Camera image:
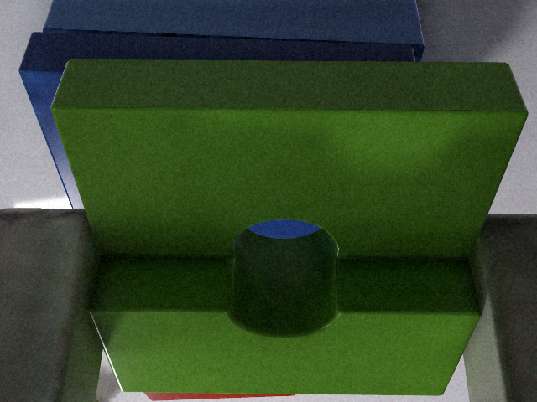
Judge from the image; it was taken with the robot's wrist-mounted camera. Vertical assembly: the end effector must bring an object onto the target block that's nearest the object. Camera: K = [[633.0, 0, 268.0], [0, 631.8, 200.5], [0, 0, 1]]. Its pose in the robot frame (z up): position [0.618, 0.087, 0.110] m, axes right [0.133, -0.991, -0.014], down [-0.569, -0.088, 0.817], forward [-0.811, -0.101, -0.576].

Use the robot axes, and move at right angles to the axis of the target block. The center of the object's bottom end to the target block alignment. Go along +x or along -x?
-x
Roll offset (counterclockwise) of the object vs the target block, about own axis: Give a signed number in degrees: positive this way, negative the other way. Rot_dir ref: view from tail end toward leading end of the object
+2
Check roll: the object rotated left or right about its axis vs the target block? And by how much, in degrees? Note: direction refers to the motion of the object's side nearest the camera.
left, 2°
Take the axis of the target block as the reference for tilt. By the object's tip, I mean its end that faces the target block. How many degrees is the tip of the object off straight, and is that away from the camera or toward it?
6°, away from the camera
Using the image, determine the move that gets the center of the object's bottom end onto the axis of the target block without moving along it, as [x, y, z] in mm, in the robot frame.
[-24.1, 9.2, 0.0]
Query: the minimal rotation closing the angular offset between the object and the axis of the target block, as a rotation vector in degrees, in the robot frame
[1, -6, 0]
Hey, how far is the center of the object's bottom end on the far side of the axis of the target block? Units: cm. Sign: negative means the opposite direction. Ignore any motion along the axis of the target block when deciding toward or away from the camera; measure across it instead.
-2.32
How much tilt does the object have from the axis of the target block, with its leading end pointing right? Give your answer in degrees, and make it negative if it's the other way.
0
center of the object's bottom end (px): [283, 206]
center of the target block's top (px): [224, 195]
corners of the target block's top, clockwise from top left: [13, 68], [423, 82], [361, 276], [93, 269]
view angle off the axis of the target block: 54°
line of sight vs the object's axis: 49°
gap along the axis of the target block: 1.86 cm
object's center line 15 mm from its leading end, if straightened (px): [283, 286]
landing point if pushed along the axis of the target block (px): [283, 124]
